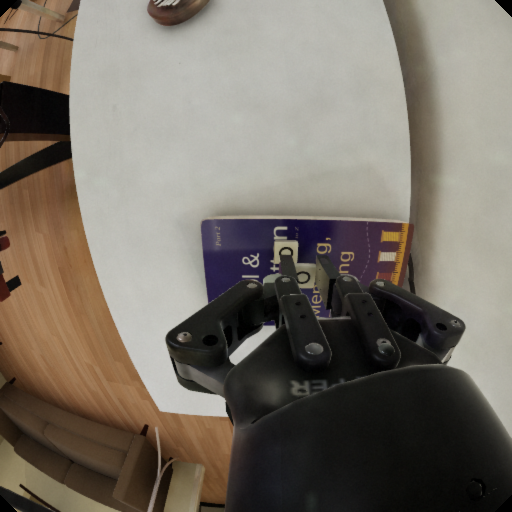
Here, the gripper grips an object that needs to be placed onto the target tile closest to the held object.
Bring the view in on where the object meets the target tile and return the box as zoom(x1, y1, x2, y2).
zoom(250, 220, 350, 320)
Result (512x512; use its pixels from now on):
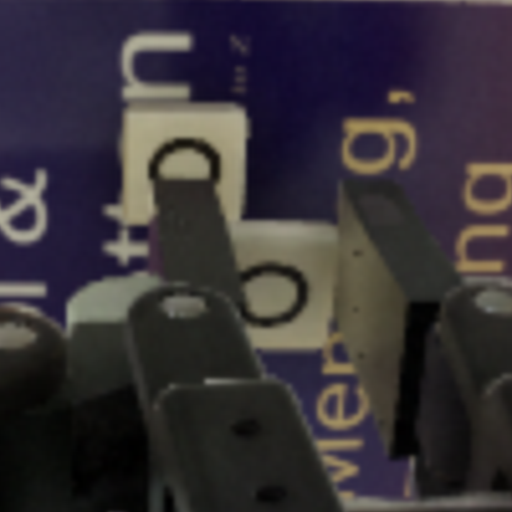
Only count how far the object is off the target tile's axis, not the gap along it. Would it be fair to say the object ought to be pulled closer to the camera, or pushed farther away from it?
pulled
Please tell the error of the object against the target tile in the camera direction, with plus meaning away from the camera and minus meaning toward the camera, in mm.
+11.4 mm
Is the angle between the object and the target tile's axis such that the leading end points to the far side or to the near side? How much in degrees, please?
Can't tell exactly from this view: probably between 10 deg to the near side and 18 deg to the far side. I'd look again from closer, or from another side.
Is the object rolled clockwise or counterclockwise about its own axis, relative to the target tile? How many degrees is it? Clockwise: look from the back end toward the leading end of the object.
clockwise, 1 deg
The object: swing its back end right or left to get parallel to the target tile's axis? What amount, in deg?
Can't tell exactly from this view: somewhere between 12 deg left and 16 deg right. I'd look again from closer, or from another side.
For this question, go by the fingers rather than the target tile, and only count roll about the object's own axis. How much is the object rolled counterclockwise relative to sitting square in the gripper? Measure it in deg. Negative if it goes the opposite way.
-1
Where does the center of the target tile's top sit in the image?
x=185, y=169
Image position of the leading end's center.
x=265, y=279
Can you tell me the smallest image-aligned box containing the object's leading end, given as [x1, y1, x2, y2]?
[193, 219, 338, 335]
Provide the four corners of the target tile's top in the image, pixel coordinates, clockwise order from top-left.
x=125, y=110, x=249, y=111, x=242, y=226, x=122, y=226
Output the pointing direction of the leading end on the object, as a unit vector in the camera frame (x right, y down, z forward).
[0.03, -0.46, 0.89]
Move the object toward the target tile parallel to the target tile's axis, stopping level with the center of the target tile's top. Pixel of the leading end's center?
x=243, y=220
